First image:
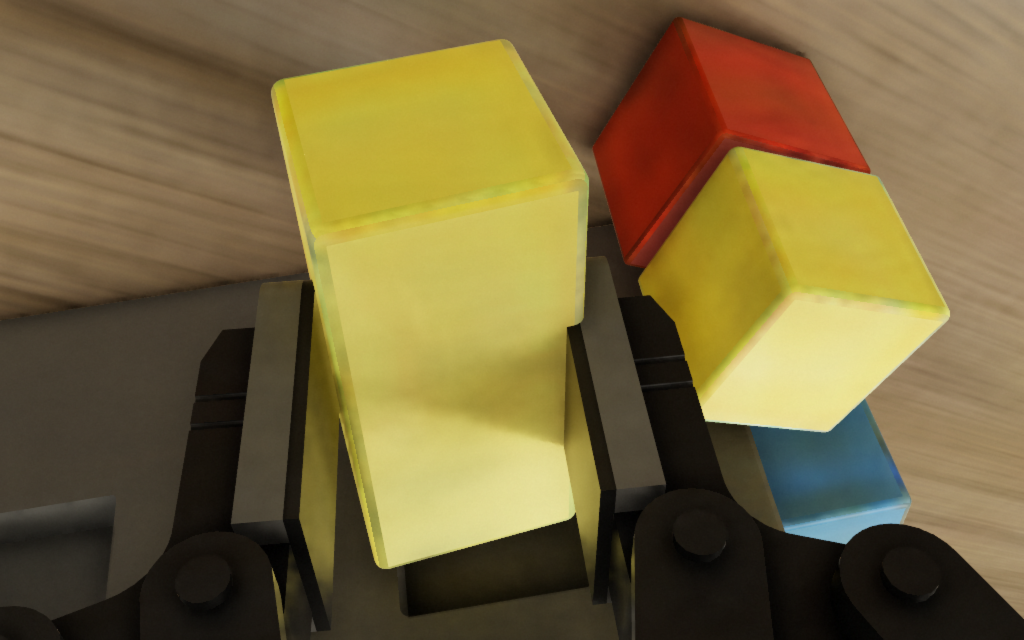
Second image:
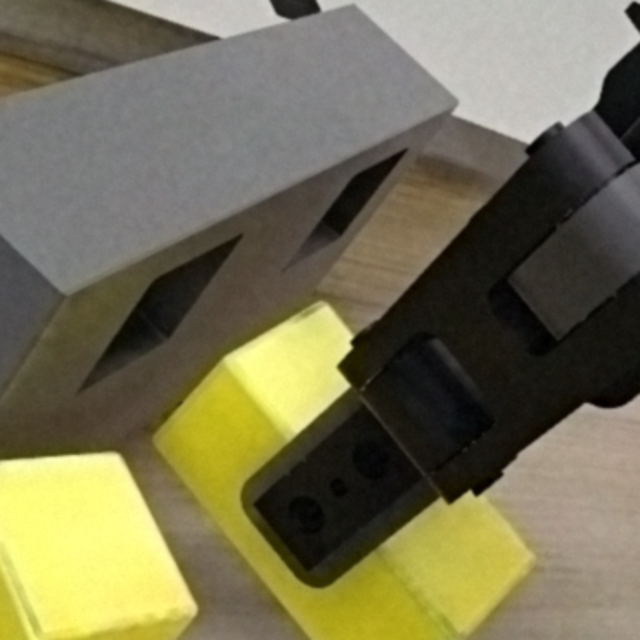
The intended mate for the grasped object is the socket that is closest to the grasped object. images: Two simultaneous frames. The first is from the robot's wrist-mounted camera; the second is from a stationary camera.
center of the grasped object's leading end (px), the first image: (454, 468)
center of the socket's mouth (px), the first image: (486, 514)
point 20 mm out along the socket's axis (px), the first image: (474, 450)
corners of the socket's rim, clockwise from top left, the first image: (387, 450), (563, 421), (597, 585), (400, 618)
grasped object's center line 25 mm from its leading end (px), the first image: (442, 354)
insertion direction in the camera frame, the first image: [0.07, 0.61, 0.79]
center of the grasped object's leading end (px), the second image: (236, 367)
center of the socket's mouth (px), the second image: (161, 312)
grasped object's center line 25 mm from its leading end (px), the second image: (325, 475)
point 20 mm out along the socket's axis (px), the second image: (243, 389)
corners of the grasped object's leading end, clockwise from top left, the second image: (222, 355), (326, 295), (248, 377), (146, 440)
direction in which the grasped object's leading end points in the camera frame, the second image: [-0.64, -0.77, 0.04]
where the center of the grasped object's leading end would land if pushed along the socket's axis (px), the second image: (172, 306)
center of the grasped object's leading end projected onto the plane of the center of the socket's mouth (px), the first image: (465, 518)
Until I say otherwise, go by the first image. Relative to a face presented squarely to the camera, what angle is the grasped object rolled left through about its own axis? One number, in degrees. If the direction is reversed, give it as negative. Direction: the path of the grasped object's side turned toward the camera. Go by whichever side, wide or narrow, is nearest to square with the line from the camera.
-10
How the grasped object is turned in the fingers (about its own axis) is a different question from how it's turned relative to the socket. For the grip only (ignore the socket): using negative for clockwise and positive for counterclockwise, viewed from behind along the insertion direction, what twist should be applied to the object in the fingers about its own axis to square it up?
-12°
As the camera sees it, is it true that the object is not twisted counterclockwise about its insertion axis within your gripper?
No
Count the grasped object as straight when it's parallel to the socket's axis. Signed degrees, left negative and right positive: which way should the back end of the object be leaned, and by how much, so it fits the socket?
-4°
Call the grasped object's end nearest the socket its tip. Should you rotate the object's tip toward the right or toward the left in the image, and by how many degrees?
Toward the right, 4°
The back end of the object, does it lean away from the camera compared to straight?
Yes
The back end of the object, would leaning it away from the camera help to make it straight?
No
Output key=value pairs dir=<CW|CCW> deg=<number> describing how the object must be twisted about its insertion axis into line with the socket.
dir=CW deg=9
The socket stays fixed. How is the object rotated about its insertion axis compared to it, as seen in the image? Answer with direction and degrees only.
counterclockwise 9 degrees
